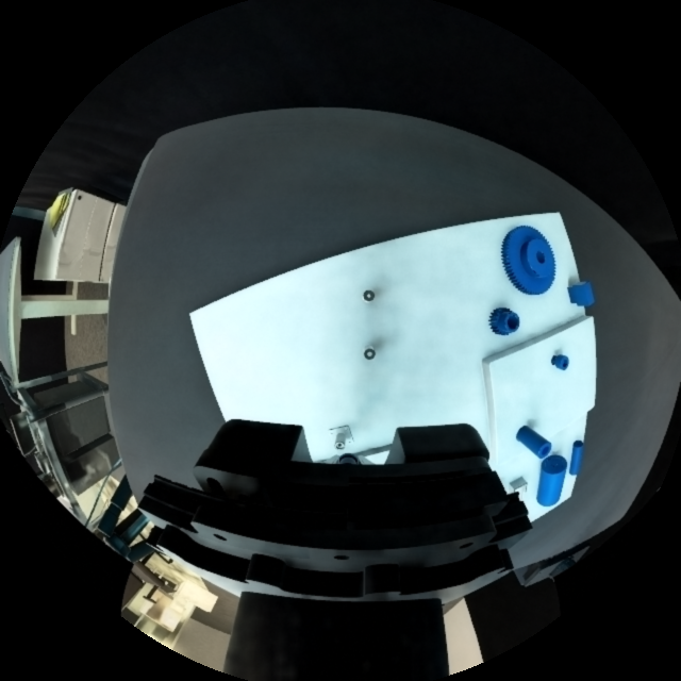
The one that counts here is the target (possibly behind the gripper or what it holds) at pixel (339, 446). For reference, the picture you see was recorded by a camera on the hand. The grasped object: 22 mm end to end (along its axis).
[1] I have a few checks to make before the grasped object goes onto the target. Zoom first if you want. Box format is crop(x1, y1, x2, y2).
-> crop(280, 400, 390, 510)
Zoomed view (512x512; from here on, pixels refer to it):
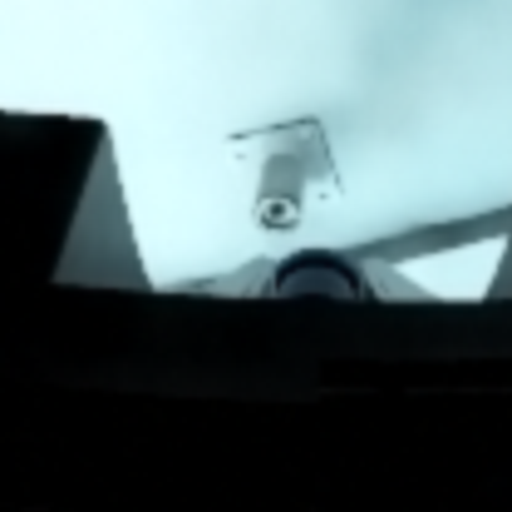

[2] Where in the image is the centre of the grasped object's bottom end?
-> (316, 287)

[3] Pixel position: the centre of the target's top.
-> (277, 215)

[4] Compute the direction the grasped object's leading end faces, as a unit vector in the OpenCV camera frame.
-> [0.06, 0.02, 1.00]

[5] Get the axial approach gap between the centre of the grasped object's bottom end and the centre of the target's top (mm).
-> 20.6

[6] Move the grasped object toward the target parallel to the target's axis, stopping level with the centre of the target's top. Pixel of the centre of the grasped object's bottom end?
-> (320, 218)

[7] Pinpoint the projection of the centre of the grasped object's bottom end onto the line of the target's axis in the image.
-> (267, 283)
